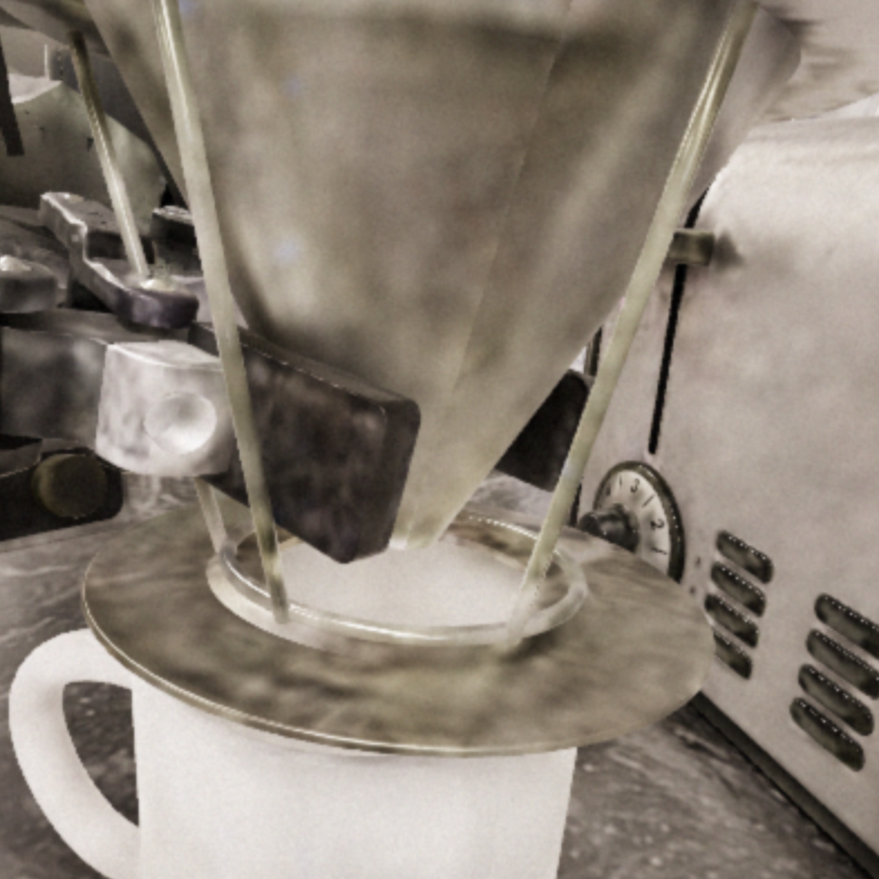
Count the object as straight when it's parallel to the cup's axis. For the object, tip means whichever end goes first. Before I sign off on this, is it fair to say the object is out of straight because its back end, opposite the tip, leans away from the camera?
Yes

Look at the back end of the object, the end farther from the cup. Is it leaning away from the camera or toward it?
Away

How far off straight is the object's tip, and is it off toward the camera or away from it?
6°, toward the camera

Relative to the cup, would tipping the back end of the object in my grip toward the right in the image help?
No

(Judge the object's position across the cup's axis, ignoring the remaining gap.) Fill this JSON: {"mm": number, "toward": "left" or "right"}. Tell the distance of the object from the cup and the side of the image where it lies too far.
{"mm": 6, "toward": "right"}

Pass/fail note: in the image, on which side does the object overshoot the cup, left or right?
Right

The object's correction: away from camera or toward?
Away from the camera.

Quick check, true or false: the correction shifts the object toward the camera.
False

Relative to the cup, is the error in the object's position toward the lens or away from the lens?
Toward the lens
